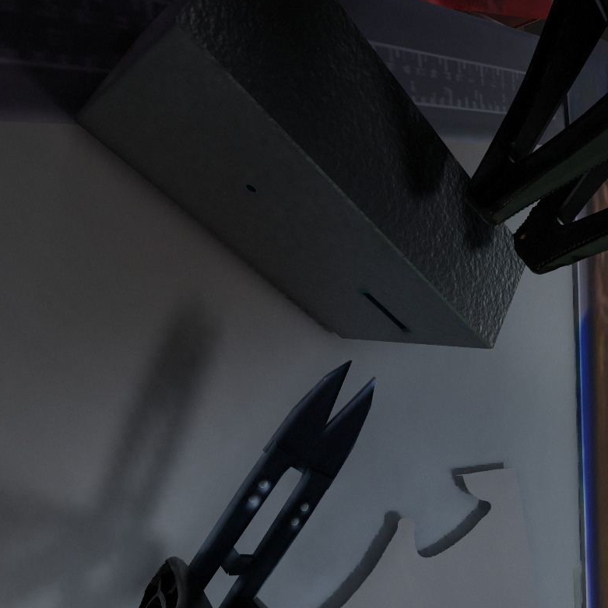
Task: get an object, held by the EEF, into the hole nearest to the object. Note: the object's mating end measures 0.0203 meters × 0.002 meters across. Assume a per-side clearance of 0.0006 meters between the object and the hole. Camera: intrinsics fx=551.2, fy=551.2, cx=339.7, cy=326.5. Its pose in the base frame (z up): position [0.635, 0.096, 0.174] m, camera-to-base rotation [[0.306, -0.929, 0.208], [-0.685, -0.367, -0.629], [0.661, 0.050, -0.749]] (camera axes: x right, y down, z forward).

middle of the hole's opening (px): (385, 311)
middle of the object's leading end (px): (363, 368)
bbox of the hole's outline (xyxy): [361, 292, 407, 328]
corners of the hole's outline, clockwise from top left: (361, 293), (368, 292), (407, 328), (400, 328)
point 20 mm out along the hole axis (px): (360, 364)
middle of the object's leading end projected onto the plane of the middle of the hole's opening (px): (392, 307)
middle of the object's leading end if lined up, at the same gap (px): (356, 371)
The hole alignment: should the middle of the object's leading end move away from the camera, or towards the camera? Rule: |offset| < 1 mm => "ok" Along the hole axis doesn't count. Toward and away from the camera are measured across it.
away
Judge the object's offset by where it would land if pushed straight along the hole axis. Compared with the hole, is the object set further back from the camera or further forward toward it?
Further forward
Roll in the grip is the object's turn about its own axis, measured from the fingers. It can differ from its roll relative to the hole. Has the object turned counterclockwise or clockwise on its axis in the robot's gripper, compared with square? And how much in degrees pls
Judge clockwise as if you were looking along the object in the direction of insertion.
1.2° counterclockwise
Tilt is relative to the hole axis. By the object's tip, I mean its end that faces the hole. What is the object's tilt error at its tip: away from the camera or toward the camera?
The tip is off by 12.0° toward the camera.
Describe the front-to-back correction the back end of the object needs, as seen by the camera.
Leaning toward the camera
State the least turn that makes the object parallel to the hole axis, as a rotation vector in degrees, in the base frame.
[3, 14, -2]
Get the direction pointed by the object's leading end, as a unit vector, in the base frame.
[0.96, -0.14, 0.25]
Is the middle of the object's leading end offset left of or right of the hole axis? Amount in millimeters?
1 mm right
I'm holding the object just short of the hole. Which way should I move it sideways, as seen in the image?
Left.
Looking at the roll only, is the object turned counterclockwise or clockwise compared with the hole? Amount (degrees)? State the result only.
13.3° counterclockwise
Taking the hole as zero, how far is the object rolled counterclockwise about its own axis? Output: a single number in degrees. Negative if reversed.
13.3
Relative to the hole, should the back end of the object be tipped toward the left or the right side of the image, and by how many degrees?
Toward the right side, 7.9 degrees
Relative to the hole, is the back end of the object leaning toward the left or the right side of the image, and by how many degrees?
Toward the left side, 7.9 degrees
